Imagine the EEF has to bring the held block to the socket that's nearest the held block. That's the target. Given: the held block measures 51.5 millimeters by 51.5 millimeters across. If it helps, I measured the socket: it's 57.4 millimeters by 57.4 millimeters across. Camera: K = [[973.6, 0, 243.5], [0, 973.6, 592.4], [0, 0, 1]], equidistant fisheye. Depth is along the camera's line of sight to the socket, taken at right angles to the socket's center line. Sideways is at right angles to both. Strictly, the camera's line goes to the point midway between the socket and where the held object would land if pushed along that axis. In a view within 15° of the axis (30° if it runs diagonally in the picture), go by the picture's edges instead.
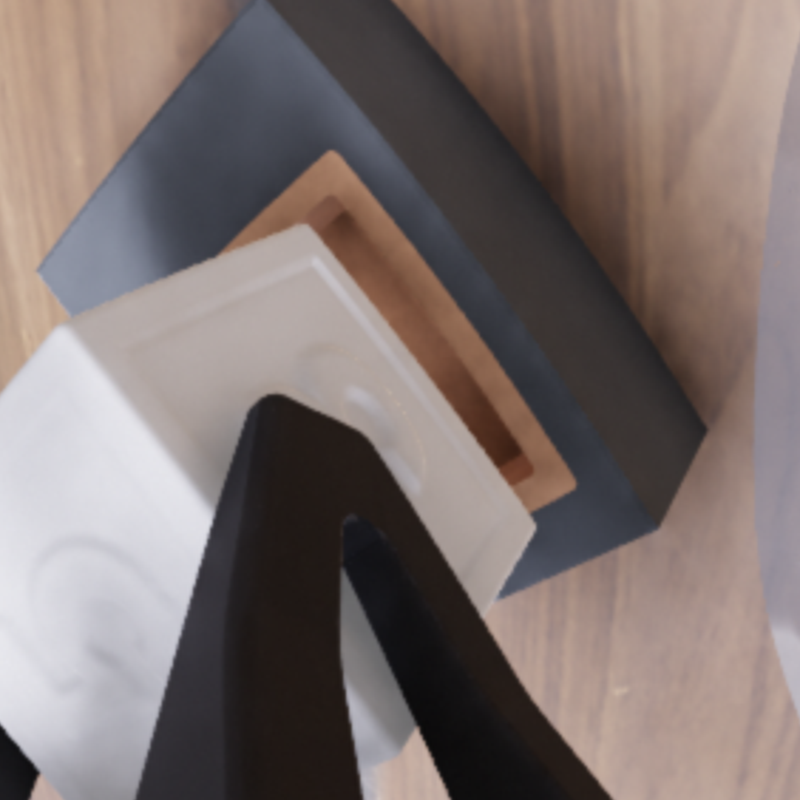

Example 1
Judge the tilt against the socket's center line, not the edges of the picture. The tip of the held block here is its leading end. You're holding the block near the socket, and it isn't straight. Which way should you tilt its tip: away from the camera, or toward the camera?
toward
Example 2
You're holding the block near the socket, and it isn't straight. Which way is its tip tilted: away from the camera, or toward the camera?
away
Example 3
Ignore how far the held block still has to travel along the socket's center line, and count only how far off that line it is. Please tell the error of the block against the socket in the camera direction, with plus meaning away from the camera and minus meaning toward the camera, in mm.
-15.5 mm
